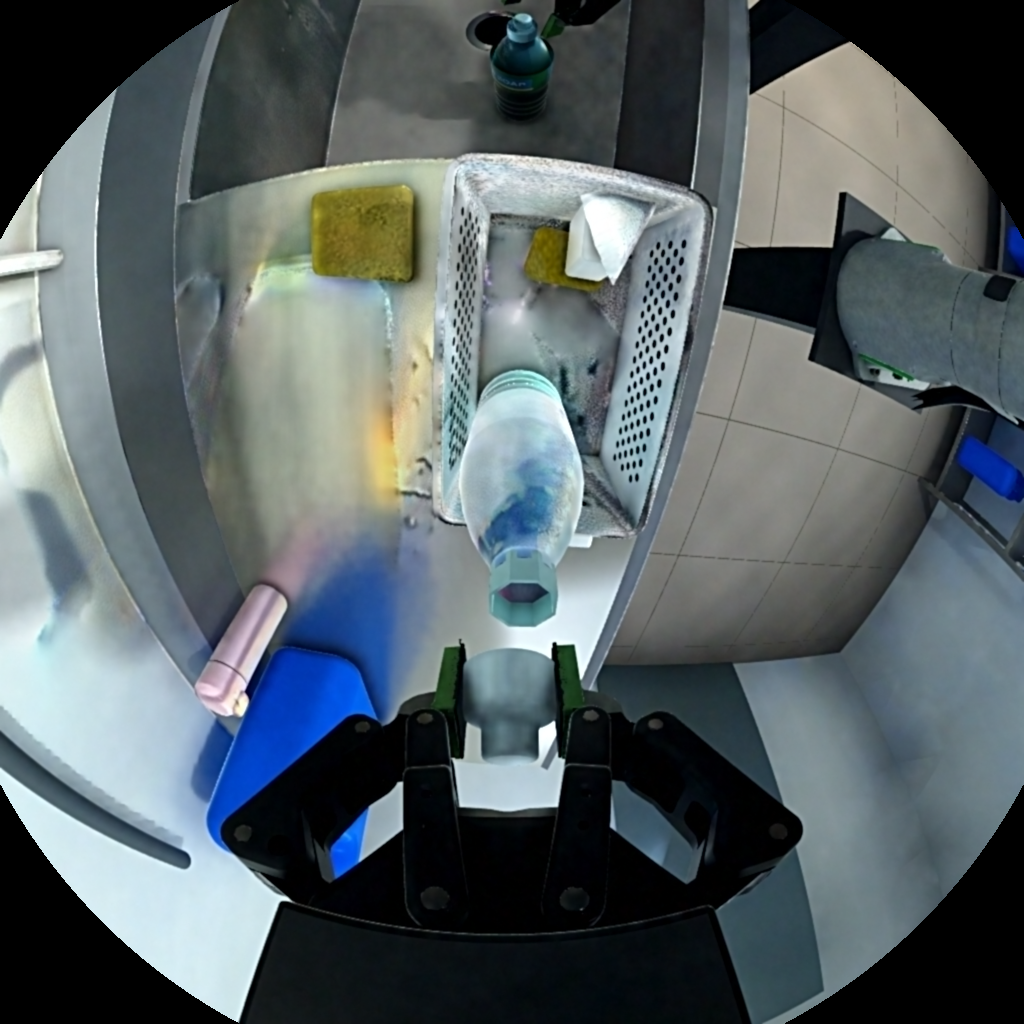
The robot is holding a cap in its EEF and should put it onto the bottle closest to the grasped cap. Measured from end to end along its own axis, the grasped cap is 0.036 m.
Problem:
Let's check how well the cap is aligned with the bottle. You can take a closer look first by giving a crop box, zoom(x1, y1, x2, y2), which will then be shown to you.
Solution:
zoom(340, 530, 670, 860)
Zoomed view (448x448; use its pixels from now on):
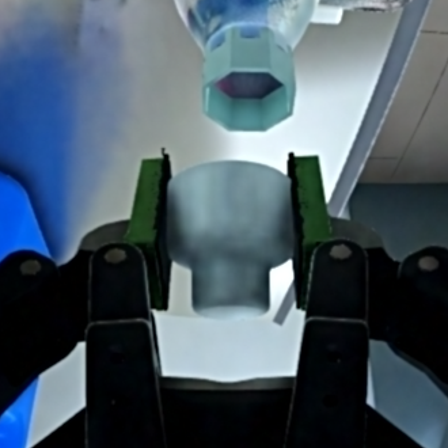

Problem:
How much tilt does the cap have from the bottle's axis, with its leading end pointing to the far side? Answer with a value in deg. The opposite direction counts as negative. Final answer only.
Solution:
-8.4

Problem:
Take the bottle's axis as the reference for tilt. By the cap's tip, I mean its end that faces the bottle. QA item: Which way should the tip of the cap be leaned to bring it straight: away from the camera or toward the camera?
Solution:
The tip should be leaned 8.4° away from the camera.

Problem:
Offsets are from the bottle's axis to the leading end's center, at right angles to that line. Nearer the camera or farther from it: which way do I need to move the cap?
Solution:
Nearer the camera.

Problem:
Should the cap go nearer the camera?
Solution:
Yes

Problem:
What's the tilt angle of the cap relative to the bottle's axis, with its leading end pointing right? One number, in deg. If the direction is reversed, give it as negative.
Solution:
-1.0
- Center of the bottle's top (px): [248, 101]
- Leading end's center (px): [230, 187]
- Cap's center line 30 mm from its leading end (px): [230, 291]
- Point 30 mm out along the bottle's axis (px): [249, 184]
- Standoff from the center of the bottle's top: 24.8 mm
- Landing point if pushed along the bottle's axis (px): [231, 121]
